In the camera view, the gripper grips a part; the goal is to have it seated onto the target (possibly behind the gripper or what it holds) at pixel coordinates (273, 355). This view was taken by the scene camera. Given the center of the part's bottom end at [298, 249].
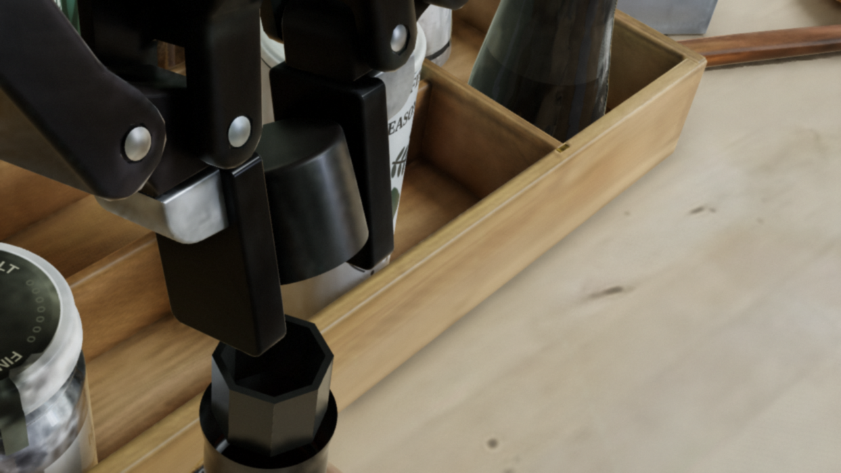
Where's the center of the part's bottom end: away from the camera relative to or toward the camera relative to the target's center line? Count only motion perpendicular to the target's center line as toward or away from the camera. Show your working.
Bottom at [298, 249], target at [273, 355]
Gap along the axis ≈ 14.7 mm
Pushed straight on, it lands at [293, 305]
Its miss has a component of 51.2 px away from the camera
Scale that way ≈ 4.12 px/mm
Offset = 51.2 / 4.12 = 12.4 mm
Answer: away
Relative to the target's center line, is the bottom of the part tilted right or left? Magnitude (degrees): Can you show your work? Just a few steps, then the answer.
Bottom at [298, 249]
20 mm back along its center line: [266, 147]
If it were straight, that would be at [305, 164]
The difference has a component of 41.3 px left
At about 5.97 px/mm, that's 41.3 / 5.97 = 6.9 mm
Its back end leans asin(6.9 / 20) = 20° that way, so its bottom points right
Answer: right, 20°
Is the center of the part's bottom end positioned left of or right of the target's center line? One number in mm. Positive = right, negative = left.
2.9
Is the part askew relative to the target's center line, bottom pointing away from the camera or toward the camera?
toward
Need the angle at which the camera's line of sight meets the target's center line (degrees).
40°
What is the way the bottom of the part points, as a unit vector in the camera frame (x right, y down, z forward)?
[0.23, 0.88, 0.42]
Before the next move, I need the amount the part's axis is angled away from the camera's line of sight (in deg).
66°
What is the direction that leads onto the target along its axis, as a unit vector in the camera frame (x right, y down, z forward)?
[-0.14, 0.72, 0.68]
